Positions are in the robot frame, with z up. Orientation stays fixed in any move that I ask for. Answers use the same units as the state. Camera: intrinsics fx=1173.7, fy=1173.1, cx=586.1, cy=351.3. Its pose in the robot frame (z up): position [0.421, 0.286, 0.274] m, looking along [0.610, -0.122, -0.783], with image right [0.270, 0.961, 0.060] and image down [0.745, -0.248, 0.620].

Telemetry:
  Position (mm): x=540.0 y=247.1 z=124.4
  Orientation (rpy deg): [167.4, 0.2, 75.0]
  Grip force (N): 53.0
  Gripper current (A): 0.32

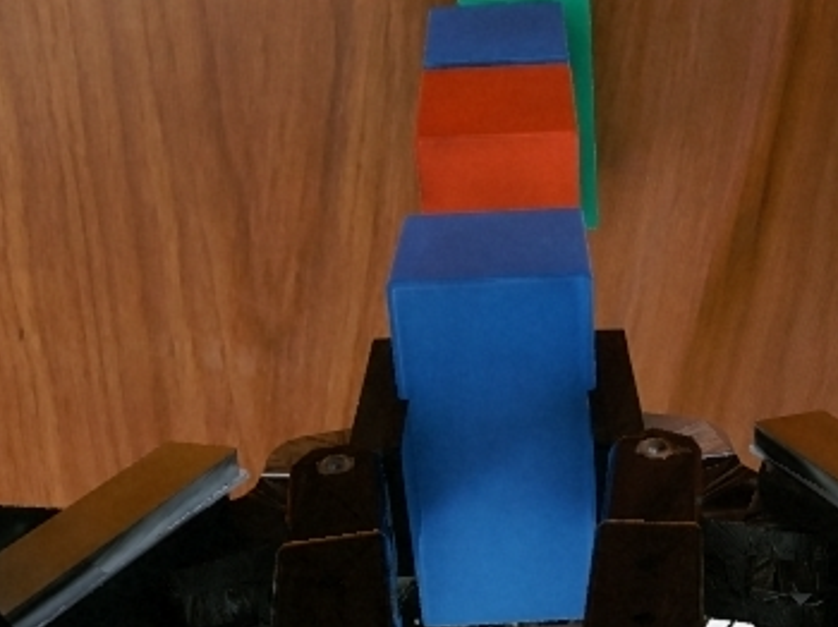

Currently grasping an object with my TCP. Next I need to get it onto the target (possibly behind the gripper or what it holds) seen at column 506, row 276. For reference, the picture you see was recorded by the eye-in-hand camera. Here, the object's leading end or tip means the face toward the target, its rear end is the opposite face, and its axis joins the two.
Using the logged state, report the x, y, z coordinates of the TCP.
x=540.0 y=247.1 z=124.4
